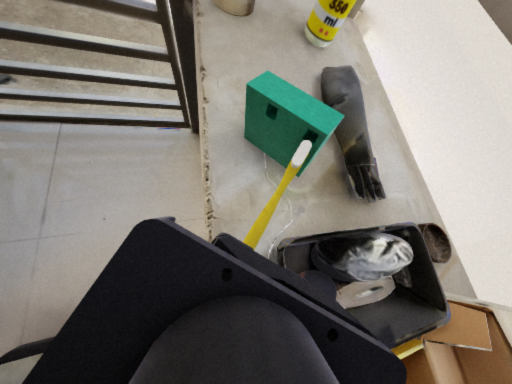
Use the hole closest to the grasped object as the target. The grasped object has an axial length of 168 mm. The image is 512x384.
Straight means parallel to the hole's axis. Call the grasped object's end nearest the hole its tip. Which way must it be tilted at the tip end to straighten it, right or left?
right
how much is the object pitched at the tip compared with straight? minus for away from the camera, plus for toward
+12°
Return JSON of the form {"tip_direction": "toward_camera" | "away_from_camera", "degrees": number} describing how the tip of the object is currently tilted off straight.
{"tip_direction": "toward_camera", "degrees": 12}
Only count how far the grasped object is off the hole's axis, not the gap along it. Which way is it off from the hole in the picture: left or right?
Right
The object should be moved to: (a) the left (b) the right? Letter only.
a
